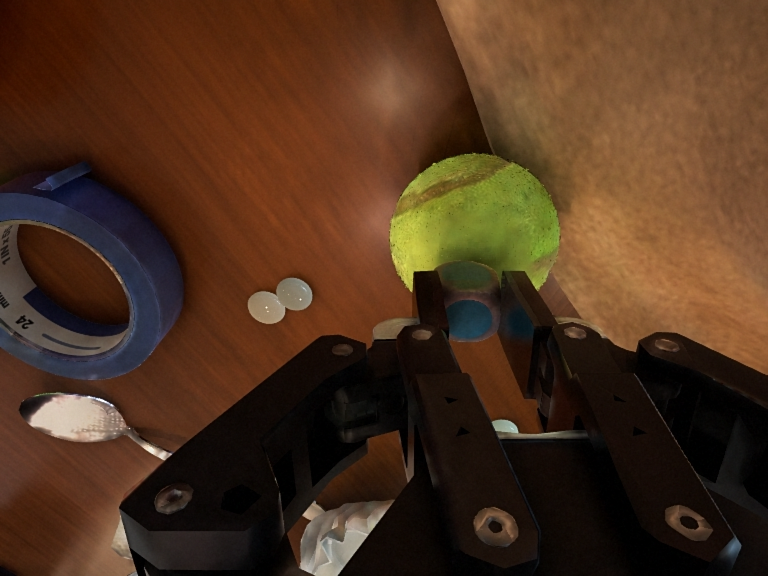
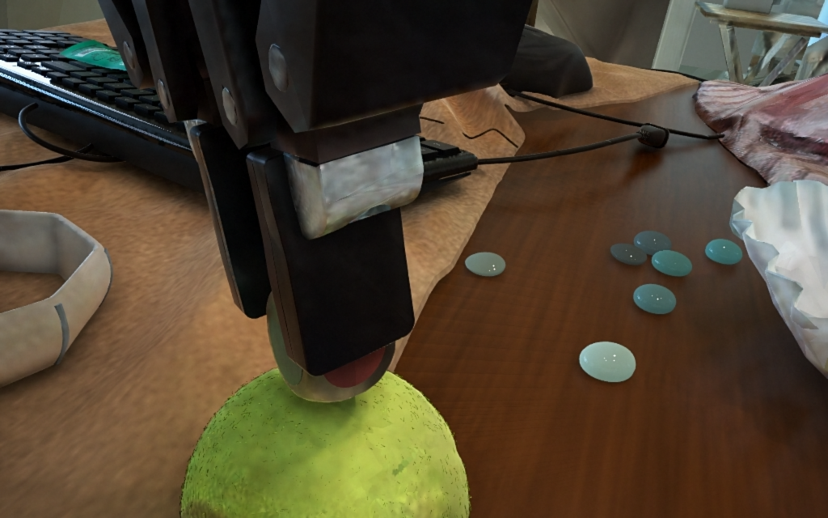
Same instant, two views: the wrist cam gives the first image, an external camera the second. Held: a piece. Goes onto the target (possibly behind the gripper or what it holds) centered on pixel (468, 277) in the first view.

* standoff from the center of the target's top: 6.5 mm
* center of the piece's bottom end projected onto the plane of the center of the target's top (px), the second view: [330, 399]
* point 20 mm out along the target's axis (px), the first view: [464, 310]
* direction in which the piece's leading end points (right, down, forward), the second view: [0.04, 0.93, 0.37]

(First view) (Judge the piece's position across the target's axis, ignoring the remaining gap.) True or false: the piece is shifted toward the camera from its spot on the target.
True

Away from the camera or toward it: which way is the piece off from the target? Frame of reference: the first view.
toward
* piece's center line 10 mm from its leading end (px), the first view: [465, 299]
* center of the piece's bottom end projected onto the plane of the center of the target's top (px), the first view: [462, 273]
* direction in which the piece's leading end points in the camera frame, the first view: [0.00, -0.50, 0.87]

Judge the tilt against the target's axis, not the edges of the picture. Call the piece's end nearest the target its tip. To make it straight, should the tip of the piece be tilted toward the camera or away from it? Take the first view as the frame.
The tip should be tilted 3° toward the camera.

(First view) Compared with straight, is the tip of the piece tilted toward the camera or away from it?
The tip is tilted 3° away from the camera.
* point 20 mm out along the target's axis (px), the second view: [334, 310]

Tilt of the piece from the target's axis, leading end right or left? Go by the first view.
left

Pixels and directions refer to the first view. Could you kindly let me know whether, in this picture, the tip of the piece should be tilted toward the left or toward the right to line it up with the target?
The tip should be tilted toward the right.
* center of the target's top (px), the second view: [331, 392]
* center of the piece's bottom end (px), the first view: [461, 283]
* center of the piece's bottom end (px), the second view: [331, 374]

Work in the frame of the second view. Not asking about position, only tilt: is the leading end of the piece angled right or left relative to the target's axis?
right

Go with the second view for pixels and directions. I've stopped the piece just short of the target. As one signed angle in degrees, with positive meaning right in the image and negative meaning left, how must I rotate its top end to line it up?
7°
